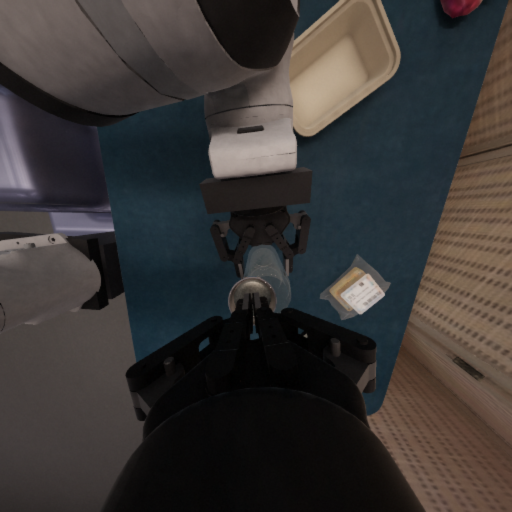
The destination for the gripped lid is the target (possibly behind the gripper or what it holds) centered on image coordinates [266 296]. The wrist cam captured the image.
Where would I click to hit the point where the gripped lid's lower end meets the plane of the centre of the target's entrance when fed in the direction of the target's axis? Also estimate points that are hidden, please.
(252, 291)

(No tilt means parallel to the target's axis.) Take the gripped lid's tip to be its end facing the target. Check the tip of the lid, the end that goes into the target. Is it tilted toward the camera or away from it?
Away from it

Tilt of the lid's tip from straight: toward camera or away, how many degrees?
Away, 15°

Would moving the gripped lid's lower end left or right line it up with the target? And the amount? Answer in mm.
Right, 17.5 mm

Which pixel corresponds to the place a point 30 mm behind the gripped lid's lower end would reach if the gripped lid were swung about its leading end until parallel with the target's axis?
(251, 310)

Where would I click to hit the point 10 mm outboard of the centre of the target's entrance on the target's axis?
(267, 300)

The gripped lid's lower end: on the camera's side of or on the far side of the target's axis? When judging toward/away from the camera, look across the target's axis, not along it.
Camera's side

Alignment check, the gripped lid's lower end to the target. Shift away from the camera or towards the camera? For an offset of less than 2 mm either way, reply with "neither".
Away

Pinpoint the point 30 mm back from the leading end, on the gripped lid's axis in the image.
(252, 303)

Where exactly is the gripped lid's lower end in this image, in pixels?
(252, 296)

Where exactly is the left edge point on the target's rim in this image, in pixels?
(245, 296)
